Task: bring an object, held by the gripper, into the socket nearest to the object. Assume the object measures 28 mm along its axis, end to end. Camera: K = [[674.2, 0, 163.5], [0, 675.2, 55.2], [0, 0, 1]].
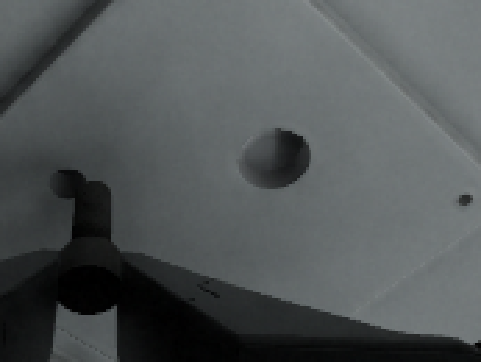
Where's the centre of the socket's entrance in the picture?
(67, 184)
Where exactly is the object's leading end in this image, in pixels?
(93, 195)
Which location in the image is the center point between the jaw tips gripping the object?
(95, 269)
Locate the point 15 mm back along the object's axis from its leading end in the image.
(91, 241)
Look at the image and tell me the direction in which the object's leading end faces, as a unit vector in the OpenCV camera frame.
[-0.06, -0.44, 0.89]
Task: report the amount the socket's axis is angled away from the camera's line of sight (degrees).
39
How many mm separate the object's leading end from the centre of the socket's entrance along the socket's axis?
9 mm
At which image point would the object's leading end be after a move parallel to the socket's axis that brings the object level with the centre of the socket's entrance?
(95, 170)
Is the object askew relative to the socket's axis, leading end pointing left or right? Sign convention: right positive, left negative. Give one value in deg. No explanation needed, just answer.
-1
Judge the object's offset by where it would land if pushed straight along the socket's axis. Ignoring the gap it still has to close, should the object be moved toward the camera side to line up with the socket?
No
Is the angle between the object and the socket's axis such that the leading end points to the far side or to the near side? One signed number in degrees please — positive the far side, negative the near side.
1
